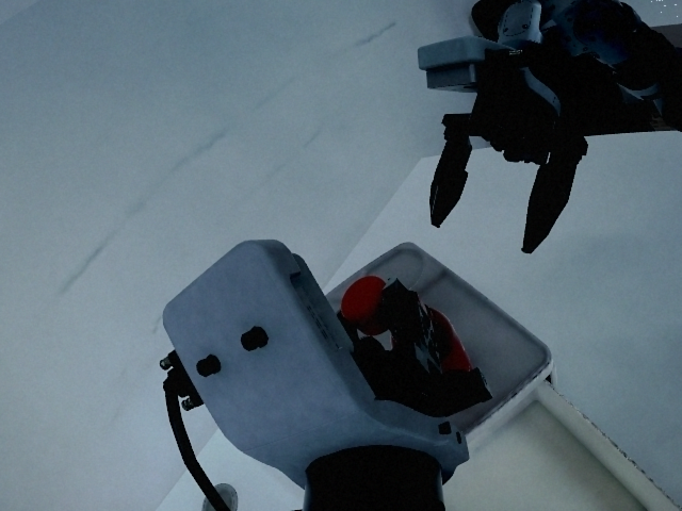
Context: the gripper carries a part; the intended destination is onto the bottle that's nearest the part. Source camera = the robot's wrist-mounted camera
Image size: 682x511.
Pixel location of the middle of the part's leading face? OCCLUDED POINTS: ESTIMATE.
(379, 313)
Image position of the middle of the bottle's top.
(400, 304)
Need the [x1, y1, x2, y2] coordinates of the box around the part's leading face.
[358, 292, 401, 336]
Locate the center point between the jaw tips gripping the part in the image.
(371, 293)
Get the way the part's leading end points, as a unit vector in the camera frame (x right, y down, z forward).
[0.60, 0.61, 0.52]
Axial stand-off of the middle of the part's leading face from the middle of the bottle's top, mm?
4 mm
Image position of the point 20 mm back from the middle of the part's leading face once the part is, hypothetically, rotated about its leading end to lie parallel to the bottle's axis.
(363, 292)
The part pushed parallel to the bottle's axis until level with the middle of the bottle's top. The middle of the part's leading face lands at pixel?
(382, 317)
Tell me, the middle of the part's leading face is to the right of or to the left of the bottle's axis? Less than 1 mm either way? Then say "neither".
left
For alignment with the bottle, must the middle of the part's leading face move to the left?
no
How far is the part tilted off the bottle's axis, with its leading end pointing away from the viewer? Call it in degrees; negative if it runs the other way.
2
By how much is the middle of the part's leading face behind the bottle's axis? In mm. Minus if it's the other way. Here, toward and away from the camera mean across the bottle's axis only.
0
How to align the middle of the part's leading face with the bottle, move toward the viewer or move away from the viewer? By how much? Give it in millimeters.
0 mm
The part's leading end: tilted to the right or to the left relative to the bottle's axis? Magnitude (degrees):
right, 7°
